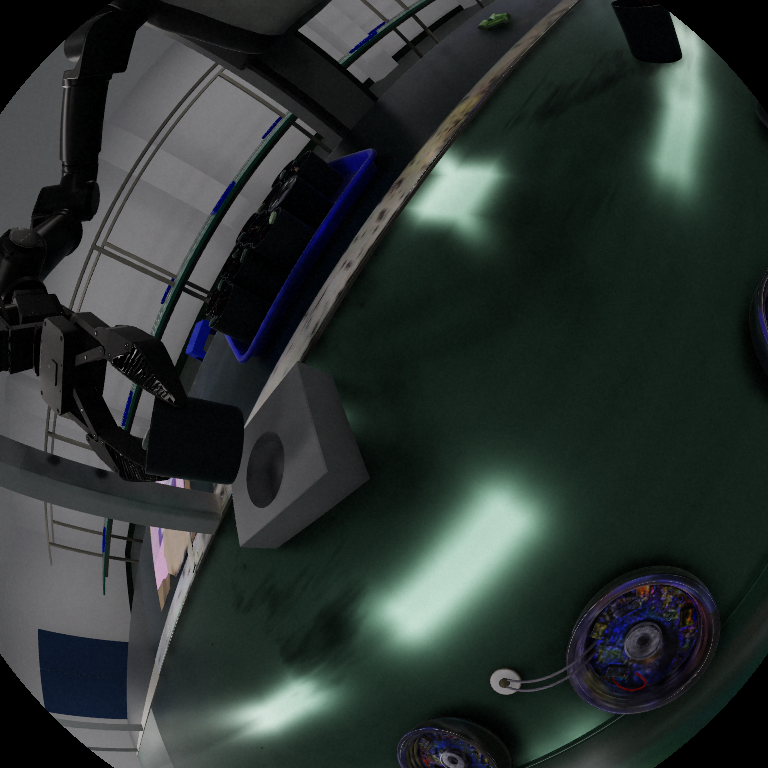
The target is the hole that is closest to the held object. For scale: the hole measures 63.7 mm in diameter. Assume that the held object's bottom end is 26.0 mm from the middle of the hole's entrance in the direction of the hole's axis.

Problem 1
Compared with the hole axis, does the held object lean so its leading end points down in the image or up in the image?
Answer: Up
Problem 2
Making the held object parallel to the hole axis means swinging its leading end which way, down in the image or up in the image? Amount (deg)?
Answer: 4.9° down
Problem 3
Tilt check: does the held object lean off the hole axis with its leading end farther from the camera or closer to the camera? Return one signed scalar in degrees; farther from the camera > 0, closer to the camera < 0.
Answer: -7.6
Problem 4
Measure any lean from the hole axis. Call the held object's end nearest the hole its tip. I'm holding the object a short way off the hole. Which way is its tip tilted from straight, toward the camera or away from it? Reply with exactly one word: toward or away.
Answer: toward
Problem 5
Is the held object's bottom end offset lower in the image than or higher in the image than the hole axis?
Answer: Higher
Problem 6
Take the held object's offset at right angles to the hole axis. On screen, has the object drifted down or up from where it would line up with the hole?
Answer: Up
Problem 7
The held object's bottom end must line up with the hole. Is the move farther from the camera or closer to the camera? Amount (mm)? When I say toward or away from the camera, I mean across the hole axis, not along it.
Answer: 8.8 mm closer
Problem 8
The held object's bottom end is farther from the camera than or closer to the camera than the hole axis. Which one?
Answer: Farther
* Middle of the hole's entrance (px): (263, 469)
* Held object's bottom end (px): (233, 445)
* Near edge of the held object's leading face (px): (244, 447)
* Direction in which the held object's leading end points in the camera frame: [0.75, 0.21, 0.62]
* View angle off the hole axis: 62.3°
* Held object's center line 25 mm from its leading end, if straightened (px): (205, 438)
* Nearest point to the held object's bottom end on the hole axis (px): (234, 463)
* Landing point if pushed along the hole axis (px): (261, 452)
